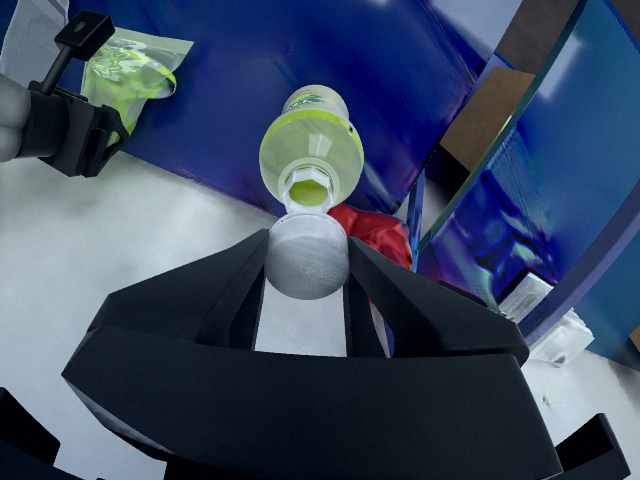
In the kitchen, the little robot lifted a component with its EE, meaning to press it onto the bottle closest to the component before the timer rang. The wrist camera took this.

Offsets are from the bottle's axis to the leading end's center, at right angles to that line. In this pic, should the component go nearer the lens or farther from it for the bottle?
Nearer
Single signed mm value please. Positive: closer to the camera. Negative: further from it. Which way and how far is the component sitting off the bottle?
-2
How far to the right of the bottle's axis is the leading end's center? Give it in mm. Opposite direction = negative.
1
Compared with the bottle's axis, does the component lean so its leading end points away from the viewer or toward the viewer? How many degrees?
1° toward
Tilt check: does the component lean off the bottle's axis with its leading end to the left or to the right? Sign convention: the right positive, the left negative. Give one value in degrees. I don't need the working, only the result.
0
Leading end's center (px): [307, 244]
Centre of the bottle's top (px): [308, 199]
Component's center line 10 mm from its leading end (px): [306, 260]
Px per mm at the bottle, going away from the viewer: 1.9
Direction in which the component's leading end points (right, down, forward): [0.00, -0.56, 0.83]
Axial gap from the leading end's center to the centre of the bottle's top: 34 mm
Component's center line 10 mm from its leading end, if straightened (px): [307, 260]
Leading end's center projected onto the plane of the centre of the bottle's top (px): [309, 203]
